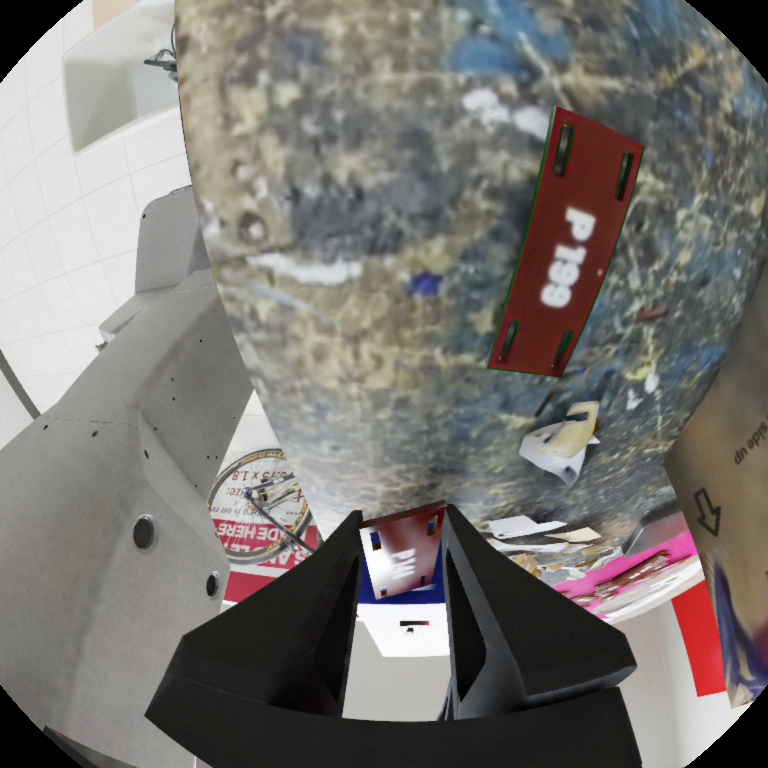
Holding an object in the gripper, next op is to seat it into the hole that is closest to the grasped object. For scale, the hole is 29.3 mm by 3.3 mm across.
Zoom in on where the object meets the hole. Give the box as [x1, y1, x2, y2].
[340, 510, 460, 630]
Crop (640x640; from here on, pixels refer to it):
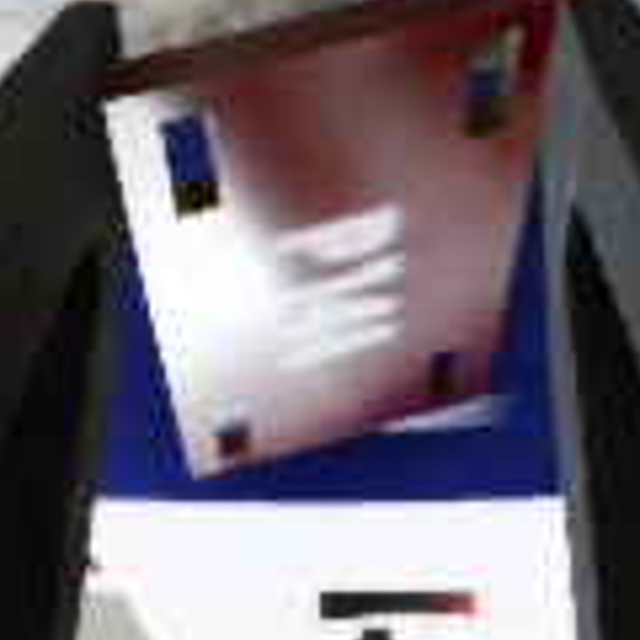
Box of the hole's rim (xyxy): [210, 393, 515, 428]
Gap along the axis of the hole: 2.6 mm
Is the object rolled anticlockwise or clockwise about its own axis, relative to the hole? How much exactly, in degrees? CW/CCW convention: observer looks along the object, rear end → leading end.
17 degrees anticlockwise
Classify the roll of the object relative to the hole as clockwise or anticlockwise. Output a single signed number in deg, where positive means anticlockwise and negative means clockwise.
17
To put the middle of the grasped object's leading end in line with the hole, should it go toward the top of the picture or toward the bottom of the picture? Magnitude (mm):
2.1 mm up
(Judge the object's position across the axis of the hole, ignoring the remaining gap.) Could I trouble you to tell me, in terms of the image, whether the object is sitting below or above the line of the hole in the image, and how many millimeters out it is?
Below, 2.1 mm
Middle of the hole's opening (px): (363, 413)
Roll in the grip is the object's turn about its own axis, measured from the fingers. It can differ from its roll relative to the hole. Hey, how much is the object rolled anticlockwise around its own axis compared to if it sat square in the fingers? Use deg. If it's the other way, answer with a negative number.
18
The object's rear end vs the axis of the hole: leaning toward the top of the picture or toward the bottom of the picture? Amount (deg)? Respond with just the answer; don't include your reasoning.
3 degrees up
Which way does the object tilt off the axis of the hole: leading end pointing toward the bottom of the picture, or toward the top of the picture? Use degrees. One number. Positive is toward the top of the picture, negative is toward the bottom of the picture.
-3
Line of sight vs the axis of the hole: 15 degrees
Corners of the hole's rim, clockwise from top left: (211, 396), (513, 393), (515, 425), (210, 428)
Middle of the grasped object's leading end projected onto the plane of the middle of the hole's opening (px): (334, 434)
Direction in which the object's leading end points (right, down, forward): [0.04, 0.79, 0.61]
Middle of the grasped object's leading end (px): (335, 428)
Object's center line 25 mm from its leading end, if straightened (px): (339, 355)
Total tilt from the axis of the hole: 3 degrees
